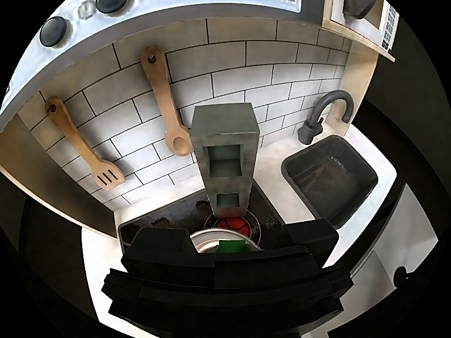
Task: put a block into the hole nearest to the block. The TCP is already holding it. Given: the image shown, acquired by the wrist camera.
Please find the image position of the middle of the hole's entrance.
[227, 200]
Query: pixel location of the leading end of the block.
[230, 246]
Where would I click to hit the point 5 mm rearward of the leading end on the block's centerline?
[230, 250]
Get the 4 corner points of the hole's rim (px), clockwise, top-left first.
[213, 193], [240, 192], [239, 206], [216, 208]
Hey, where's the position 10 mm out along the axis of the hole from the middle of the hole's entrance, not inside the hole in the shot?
[228, 208]
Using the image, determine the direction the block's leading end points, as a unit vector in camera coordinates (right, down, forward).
[-0.02, -0.69, 0.72]
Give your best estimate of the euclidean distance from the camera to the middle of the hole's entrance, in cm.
20.3 cm
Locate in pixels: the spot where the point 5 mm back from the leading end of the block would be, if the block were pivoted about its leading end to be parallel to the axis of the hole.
[230, 250]
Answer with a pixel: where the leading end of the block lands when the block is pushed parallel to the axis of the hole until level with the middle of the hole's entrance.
[227, 200]
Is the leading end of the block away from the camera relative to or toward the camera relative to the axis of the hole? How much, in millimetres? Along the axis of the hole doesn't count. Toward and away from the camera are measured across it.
Can't tell exactly from this view: somewhere between 3.0 mm toward and 10.0 mm away. A closer look or another angle would help.
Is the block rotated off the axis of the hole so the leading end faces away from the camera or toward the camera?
Away
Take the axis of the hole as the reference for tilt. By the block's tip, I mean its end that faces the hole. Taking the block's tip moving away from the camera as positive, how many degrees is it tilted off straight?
10°
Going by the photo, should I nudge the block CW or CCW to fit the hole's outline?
Nudge it 8° CCW.
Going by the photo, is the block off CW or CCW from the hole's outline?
It's off 8° CW.
